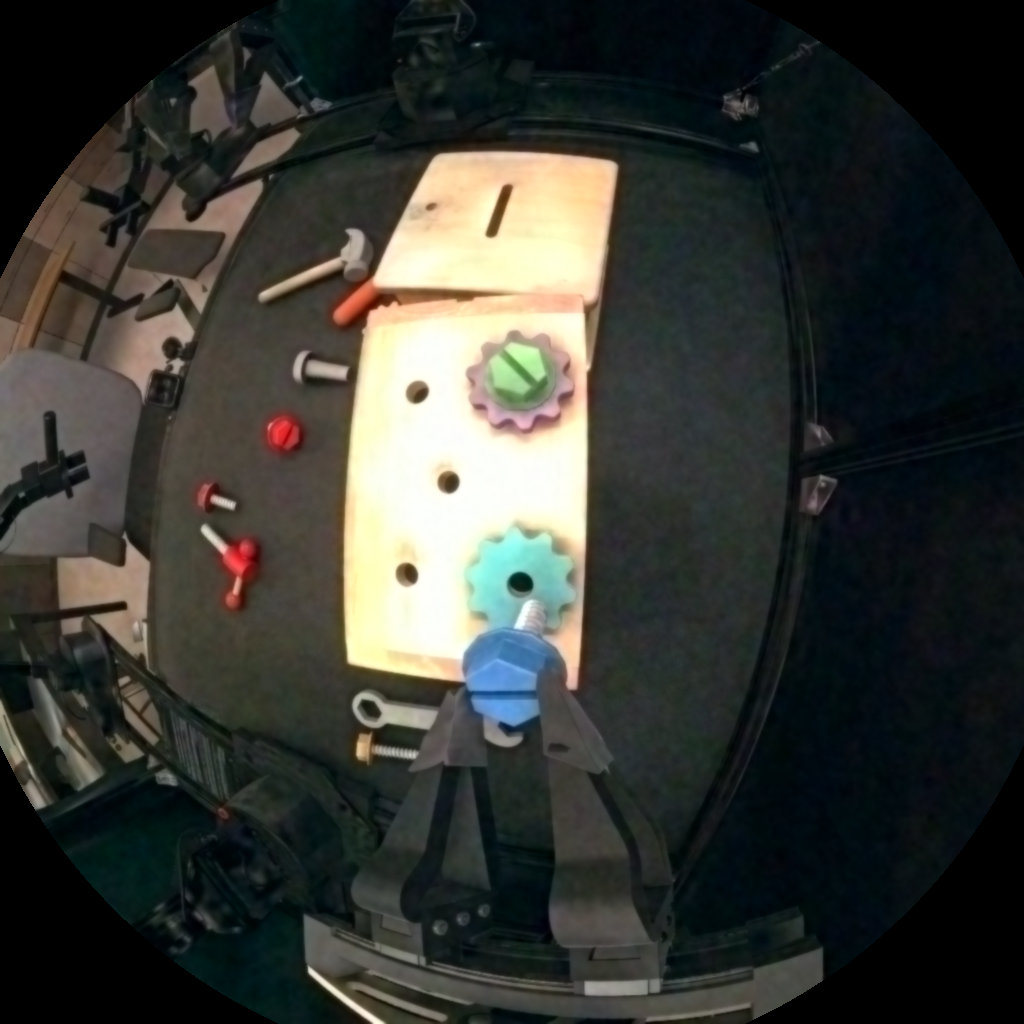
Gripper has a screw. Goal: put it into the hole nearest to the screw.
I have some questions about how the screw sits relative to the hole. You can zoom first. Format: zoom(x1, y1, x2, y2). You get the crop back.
zoom(460, 560, 600, 700)
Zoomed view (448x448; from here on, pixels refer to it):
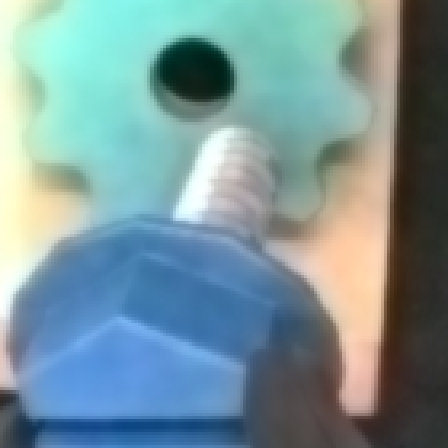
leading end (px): (238, 159)
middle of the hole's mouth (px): (192, 80)
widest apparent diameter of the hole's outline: 84 px
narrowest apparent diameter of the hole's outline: 82 px
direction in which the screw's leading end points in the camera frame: [0.21, -0.22, 0.95]

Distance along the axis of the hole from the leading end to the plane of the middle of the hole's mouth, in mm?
Hard to tell when looking along the axis: roughly 4 to 23 mm. A side view would settle it.
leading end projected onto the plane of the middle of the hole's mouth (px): (242, 146)

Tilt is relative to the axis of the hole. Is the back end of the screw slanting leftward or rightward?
It slants leftward.

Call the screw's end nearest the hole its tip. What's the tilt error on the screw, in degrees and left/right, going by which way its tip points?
5° right

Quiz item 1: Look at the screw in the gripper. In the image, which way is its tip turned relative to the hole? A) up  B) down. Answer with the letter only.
A

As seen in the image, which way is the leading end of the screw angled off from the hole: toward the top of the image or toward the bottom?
top

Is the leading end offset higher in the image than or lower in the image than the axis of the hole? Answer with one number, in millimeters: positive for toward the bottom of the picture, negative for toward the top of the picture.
10

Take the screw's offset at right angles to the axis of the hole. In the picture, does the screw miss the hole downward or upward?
It misses downward in the picture.
